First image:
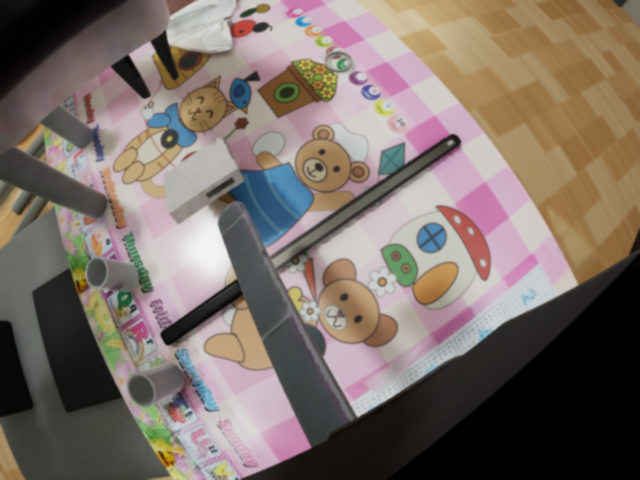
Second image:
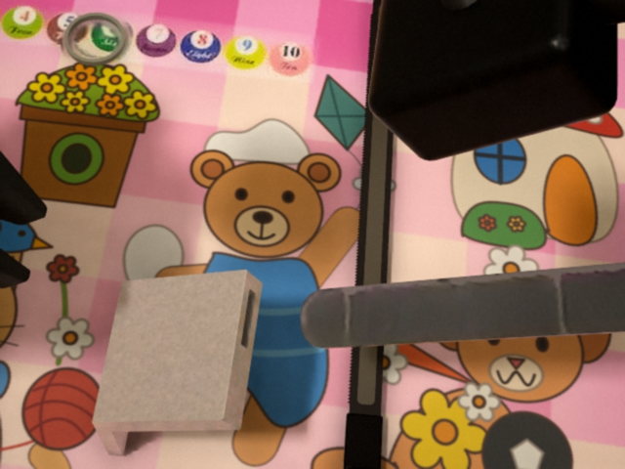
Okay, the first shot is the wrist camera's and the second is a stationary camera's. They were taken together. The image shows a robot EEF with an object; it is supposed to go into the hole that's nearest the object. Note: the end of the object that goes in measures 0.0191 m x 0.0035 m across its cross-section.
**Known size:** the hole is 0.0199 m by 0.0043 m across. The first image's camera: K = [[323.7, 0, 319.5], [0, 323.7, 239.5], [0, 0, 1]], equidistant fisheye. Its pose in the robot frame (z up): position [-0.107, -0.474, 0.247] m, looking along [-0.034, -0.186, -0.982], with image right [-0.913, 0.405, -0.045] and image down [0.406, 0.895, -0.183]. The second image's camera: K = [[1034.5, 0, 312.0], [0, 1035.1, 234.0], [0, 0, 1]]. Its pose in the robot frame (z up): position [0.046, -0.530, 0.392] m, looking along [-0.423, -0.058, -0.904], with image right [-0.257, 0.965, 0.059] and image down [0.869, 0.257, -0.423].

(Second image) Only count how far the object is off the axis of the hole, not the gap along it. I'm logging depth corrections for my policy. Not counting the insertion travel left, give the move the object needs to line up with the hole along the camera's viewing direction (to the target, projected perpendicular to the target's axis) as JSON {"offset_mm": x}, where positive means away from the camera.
{"offset_mm": -2.1}
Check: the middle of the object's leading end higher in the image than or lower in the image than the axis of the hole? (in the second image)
Lower
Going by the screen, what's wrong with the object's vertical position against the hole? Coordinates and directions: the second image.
It's low
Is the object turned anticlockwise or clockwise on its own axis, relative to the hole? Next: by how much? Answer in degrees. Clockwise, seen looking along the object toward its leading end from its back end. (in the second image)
Anticlockwise, 15 deg
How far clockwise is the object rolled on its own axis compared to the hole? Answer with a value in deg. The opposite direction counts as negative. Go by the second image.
-15
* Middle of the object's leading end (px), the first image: (228, 208)
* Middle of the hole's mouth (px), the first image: (220, 187)
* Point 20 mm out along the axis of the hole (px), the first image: (227, 205)
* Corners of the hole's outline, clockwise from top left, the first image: (205, 194), (232, 176), (235, 181), (208, 198)
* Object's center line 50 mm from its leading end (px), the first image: (253, 267)
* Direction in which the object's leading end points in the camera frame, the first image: [-0.44, -0.62, 0.65]
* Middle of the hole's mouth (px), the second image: (248, 318)
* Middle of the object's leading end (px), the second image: (302, 319)
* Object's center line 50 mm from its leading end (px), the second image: (447, 309)
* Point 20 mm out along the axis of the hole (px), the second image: (301, 314)
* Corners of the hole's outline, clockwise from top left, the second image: (249, 288), (255, 293), (247, 348), (240, 344)
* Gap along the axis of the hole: 0.0190 m
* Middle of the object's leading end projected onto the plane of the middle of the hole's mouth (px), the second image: (251, 323)
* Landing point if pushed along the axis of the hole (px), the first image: (221, 191)
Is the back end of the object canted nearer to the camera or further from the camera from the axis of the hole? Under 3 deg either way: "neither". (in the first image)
neither
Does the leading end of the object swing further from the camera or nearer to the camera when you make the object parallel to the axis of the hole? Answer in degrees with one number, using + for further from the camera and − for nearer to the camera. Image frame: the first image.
-1
